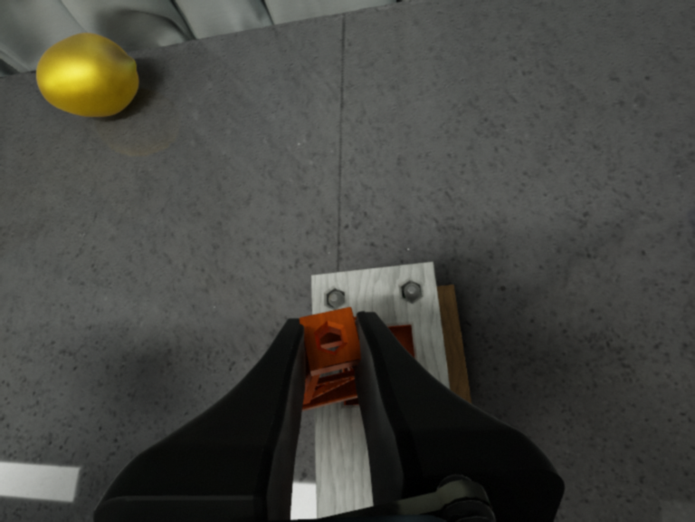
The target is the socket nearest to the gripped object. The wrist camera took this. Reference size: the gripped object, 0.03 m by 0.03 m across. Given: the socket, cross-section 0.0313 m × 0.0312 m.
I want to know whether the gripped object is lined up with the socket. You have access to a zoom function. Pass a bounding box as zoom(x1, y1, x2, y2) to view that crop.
zoom(180, 210, 450, 480)
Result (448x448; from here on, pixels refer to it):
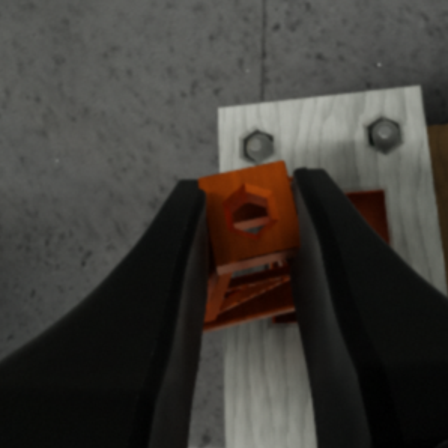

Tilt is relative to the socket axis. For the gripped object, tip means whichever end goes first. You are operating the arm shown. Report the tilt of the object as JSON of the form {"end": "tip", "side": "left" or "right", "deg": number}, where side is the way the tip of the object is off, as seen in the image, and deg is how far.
{"end": "tip", "side": "left", "deg": 14}

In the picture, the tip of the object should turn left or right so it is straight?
right

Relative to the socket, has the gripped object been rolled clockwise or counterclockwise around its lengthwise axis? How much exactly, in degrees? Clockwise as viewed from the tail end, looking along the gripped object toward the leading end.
11° counterclockwise

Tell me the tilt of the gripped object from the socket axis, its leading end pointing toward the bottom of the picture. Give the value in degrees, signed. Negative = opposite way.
9

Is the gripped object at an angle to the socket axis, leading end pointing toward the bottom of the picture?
yes

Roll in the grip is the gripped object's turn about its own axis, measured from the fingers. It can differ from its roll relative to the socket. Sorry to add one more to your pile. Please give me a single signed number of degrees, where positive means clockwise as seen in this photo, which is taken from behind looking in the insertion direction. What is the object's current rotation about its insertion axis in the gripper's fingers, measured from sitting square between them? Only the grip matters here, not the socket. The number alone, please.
-11

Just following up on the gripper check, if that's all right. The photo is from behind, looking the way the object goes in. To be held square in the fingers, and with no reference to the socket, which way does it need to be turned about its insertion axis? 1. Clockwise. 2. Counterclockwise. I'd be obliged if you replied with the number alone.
1

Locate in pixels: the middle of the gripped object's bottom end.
(249, 255)

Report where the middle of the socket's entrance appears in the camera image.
(328, 255)

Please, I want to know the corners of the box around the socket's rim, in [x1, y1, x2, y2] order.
[263, 186, 400, 326]

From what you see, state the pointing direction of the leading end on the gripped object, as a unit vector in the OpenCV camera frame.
[-0.05, 0.45, 0.89]

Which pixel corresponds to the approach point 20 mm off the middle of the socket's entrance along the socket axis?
(316, 251)

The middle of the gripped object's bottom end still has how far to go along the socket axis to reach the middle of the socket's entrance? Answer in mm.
Unclear when looking along the axis: probably 0 to 11 mm. A side view would help.

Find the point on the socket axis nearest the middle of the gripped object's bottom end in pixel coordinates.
(323, 253)

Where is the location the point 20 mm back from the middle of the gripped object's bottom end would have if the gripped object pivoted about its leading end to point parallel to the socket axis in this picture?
(226, 251)

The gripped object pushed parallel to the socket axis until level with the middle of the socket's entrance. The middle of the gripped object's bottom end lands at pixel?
(257, 257)
